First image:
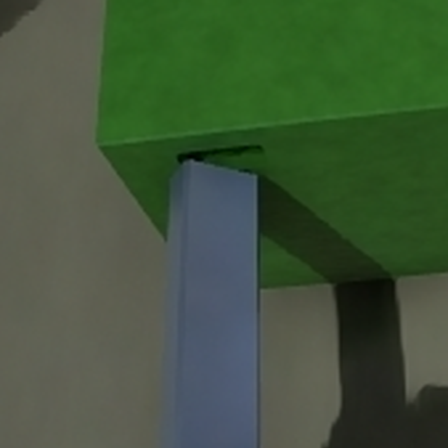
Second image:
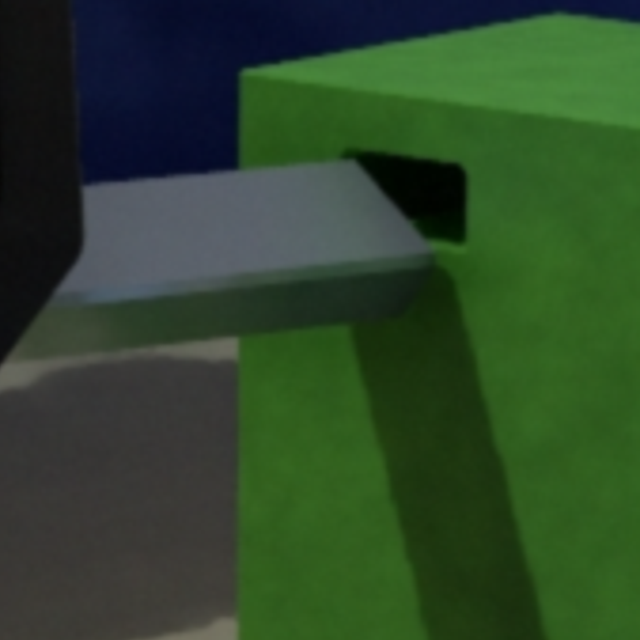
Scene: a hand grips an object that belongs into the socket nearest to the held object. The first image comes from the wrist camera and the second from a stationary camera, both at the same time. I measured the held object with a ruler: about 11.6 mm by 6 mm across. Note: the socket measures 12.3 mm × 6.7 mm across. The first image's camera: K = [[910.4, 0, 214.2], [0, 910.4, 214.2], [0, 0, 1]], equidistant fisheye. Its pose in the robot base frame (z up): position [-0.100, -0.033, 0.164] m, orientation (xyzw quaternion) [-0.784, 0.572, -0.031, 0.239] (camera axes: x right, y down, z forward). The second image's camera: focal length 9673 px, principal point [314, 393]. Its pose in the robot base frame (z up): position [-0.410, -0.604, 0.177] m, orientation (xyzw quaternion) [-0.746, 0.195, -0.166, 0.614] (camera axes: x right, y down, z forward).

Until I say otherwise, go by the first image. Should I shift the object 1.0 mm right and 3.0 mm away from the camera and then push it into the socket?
No. That move goes the wrong way. Swing the object's rear end 3.4° away from the camera, pivoting on its leading end. Roll it 36.1° counterclockwise, as seen from its rear end. Shift the object 1.0 mm right and 3.0 mm towards the camera. Then guide it straight in.
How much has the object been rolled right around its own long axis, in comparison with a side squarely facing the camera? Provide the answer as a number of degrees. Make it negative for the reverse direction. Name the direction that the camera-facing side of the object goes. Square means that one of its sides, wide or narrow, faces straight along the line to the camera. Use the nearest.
+22.4
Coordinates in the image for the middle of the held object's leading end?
[215, 177]
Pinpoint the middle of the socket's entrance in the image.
[222, 160]
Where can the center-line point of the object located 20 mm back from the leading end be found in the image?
[213, 306]
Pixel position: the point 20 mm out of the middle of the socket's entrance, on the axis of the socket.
[223, 293]
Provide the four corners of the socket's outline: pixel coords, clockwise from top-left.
[174, 154], [261, 144], [269, 166], [186, 175]
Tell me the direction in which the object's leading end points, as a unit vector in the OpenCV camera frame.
[0.02, -0.88, 0.47]
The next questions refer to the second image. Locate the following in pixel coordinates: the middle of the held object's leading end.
[375, 235]
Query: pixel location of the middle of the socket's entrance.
[402, 200]
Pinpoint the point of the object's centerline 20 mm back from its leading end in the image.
[201, 253]
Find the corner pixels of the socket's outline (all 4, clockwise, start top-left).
[339, 146], [467, 164], [466, 254], [338, 235]
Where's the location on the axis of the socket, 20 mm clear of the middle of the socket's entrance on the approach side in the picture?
[229, 234]
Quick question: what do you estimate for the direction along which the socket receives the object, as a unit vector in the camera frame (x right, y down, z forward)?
[0.64, -0.14, 0.76]
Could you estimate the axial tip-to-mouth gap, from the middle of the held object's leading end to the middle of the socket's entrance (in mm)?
1.2
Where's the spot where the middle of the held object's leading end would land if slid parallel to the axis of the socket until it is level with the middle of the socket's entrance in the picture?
[385, 233]
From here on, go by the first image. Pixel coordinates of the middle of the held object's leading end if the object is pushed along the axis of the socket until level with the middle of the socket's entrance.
[215, 170]
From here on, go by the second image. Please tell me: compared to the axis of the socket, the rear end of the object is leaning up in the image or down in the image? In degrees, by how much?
3.5° up
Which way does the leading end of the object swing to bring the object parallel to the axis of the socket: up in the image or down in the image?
Up
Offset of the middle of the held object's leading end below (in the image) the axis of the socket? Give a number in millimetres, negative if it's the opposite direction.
+2.2
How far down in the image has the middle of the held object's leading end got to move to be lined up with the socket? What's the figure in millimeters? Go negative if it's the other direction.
-2.2
